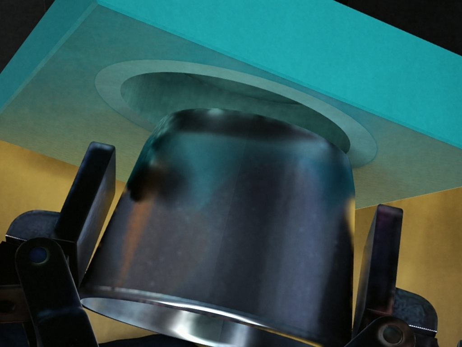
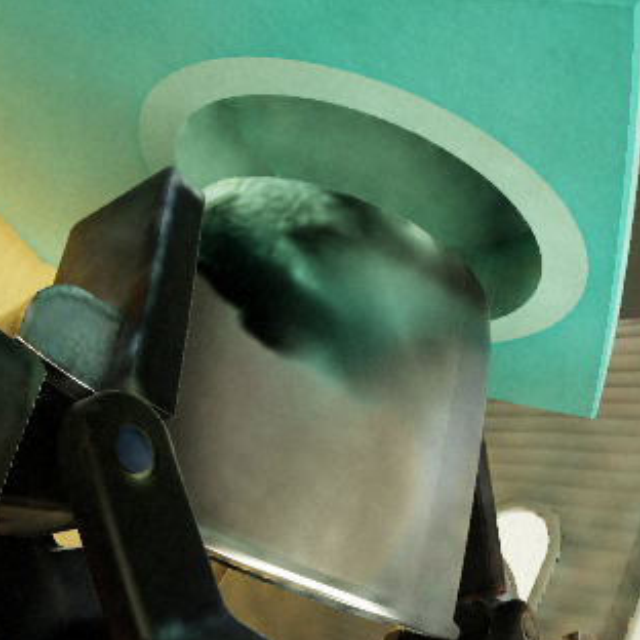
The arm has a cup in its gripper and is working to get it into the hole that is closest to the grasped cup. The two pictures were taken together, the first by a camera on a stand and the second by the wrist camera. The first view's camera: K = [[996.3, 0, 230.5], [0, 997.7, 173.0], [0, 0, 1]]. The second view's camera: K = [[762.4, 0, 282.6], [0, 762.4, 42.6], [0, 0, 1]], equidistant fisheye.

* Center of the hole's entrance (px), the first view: (234,121)
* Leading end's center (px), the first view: (255,143)
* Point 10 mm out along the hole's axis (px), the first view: (225,154)
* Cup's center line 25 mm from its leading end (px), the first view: (236,225)
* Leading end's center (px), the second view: (336,266)
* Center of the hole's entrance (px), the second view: (349,229)
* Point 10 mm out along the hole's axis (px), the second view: (327,278)
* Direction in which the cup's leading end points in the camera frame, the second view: [0.38, -0.69, 0.61]
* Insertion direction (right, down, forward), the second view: [0.40, -0.68, 0.61]
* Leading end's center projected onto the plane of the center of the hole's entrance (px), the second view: (342,253)
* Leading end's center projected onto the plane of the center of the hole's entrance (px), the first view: (257,134)

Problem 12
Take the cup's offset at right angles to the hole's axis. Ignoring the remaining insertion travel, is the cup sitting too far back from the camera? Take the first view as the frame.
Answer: Yes.

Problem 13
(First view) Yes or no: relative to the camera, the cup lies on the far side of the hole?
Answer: Yes

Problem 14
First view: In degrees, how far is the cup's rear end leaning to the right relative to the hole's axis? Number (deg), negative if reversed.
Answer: 1

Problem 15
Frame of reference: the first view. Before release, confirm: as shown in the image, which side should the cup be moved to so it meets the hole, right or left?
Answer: Left

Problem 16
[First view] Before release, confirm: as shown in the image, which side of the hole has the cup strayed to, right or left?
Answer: Right

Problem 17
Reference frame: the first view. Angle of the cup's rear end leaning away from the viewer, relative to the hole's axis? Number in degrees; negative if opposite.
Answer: -1

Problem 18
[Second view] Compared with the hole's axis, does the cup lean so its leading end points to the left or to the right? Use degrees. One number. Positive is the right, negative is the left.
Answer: -1
